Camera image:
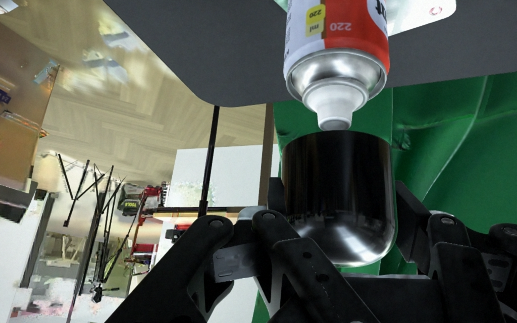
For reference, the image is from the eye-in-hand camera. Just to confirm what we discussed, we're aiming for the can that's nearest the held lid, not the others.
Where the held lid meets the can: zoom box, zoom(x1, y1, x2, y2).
zoom(220, 100, 420, 300)
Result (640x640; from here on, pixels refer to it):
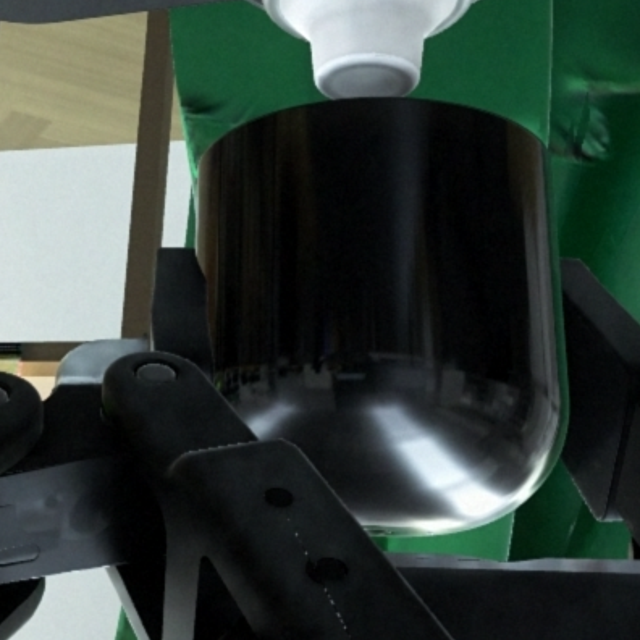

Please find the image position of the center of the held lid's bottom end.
(368, 177)

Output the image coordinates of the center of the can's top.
(366, 84)

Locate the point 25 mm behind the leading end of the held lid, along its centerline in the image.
(371, 332)

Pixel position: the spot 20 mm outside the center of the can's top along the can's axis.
(366, 208)

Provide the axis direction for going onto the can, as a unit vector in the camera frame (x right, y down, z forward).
[0.08, -0.93, 0.35]

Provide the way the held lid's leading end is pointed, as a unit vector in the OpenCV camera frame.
[0.07, -0.92, 0.39]

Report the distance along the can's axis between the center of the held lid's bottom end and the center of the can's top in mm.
11 mm

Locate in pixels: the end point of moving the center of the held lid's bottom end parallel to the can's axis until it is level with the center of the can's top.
(368, 114)

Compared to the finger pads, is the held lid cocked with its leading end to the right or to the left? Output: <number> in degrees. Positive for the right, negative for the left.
+2

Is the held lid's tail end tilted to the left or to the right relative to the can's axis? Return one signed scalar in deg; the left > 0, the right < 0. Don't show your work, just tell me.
-1

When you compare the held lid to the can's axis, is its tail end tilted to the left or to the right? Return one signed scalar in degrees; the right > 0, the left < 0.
+1

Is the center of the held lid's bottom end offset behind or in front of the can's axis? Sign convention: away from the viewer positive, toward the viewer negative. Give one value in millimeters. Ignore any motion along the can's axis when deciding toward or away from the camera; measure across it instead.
+10

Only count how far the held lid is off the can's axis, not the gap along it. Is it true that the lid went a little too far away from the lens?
Yes

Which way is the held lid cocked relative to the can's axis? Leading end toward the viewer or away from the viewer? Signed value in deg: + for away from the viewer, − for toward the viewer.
+2

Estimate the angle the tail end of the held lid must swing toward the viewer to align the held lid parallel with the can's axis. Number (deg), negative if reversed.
-2
